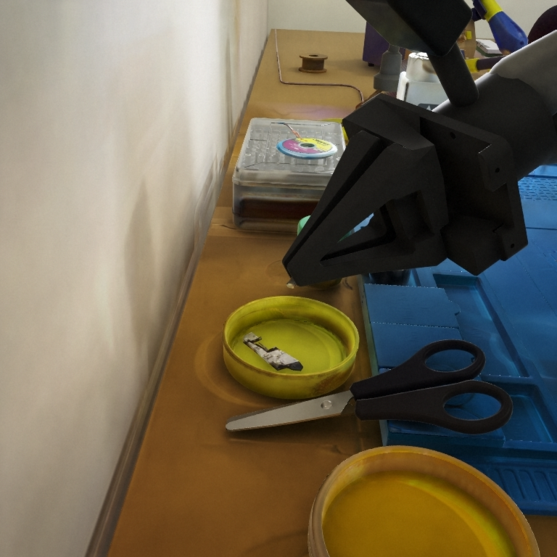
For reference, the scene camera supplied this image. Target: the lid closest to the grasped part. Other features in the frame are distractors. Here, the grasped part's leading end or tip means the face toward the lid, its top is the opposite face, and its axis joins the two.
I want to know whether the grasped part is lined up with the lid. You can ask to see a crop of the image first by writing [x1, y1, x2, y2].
[200, 210, 420, 430]
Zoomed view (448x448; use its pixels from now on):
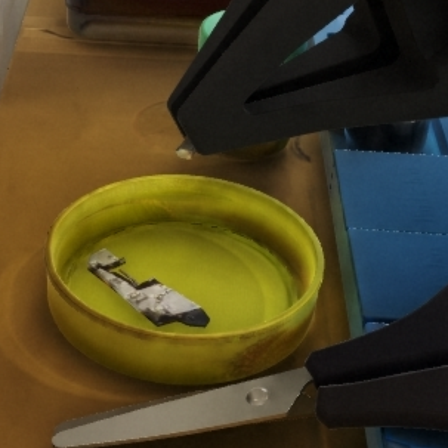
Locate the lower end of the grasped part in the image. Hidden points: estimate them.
(188, 152)
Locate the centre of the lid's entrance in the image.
(184, 247)
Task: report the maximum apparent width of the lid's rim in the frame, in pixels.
264 px
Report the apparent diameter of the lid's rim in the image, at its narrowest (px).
154 px
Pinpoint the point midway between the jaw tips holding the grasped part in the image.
(182, 131)
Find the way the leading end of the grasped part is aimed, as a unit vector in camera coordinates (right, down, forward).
[-0.05, 0.87, 0.49]
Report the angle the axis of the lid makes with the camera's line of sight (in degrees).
54.6°
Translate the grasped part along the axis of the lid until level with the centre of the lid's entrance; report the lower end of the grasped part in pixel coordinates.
(182, 250)
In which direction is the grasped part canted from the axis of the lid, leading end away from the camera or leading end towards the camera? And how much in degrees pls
Towards, 0.8°
